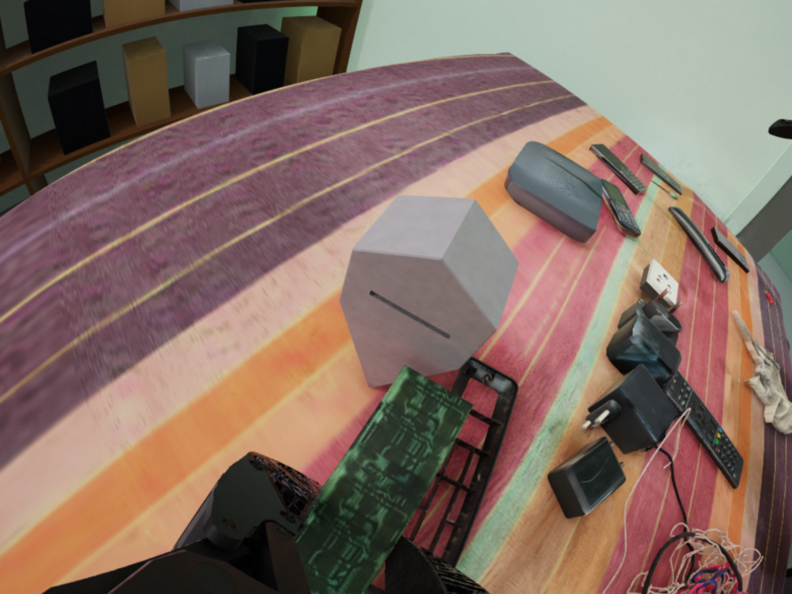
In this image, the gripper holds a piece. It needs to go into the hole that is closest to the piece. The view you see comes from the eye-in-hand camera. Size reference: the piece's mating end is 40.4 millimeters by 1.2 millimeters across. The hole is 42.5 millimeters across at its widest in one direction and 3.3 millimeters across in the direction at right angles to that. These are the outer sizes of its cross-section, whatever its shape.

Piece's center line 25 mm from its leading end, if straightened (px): (419,426)
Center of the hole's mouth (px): (410,315)
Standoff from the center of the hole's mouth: 10 mm
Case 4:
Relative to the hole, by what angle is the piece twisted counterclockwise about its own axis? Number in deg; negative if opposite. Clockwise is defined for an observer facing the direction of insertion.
6
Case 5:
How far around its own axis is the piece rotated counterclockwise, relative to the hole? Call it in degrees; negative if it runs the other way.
6
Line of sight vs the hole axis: 54°
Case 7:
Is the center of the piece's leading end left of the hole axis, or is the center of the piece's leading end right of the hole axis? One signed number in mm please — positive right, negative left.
27
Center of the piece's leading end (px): (439,384)
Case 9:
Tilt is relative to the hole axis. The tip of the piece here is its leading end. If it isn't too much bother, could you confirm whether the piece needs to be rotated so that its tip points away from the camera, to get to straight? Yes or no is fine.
Yes
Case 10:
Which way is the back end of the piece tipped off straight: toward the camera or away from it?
The back end is tipped away from the camera.
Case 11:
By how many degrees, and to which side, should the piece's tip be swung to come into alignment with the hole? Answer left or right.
4 degrees, left
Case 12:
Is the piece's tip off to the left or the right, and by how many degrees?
The right, 4°
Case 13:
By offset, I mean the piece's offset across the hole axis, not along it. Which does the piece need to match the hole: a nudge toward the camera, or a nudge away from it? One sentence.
It needs a nudge toward the camera.
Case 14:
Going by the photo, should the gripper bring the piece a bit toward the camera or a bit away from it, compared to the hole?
A bit toward the camera, 28 mm.
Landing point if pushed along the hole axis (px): (446,369)
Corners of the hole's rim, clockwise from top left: (370,290), (451,336), (448,339), (369,294)
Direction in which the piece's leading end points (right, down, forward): [0.50, -0.67, 0.56]
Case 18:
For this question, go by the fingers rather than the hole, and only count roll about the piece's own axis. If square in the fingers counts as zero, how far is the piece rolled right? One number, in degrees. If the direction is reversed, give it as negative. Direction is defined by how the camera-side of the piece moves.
-9
